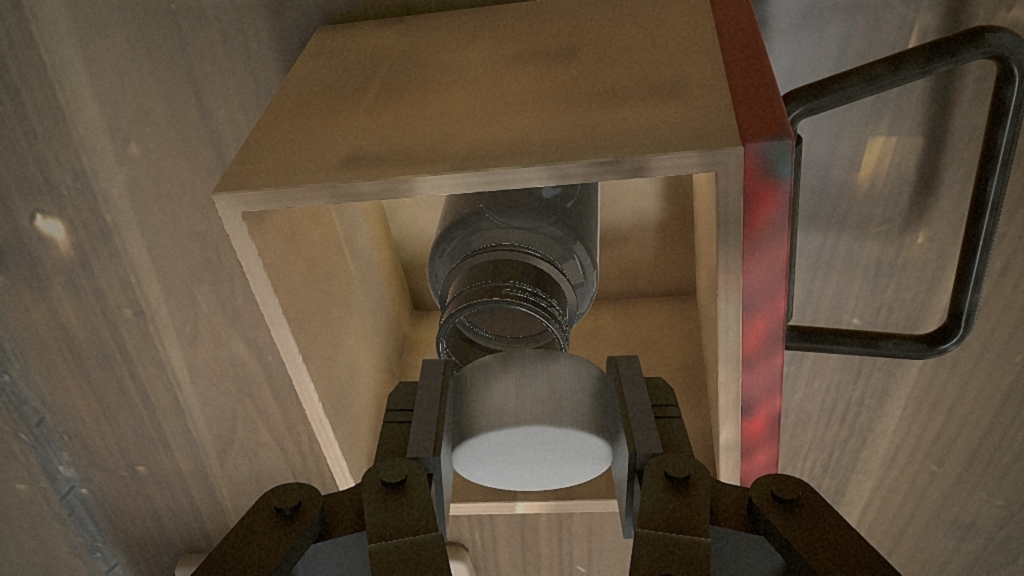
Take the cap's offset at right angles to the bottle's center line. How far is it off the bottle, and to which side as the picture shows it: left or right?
8 mm to the right
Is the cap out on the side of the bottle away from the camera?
No
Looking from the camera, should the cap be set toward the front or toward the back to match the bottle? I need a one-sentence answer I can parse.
It should be set toward the back.
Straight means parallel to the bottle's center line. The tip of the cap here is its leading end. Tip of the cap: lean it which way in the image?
Right
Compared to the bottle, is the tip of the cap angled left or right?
Left.
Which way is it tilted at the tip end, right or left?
left
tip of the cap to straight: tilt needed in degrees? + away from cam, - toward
+16°
